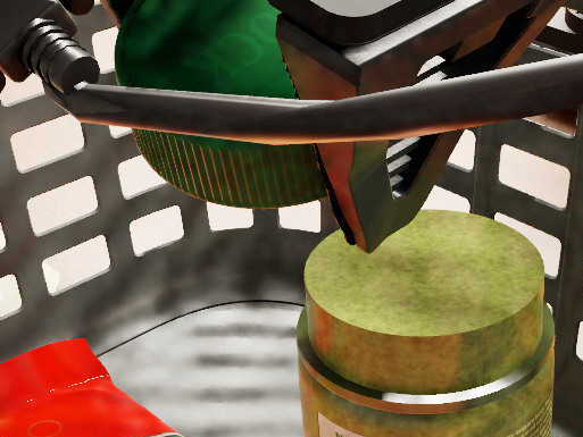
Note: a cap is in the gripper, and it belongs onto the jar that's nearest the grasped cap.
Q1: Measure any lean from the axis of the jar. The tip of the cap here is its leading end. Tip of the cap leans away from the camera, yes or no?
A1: Yes
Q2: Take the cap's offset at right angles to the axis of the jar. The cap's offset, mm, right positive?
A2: -33 mm
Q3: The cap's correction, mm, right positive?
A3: 33 mm
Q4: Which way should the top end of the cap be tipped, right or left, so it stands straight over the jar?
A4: It should be tipped right.
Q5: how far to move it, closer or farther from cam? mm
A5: closer, 1 mm
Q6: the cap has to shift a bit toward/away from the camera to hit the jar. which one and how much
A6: toward, 1 mm
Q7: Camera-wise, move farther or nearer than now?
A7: Nearer
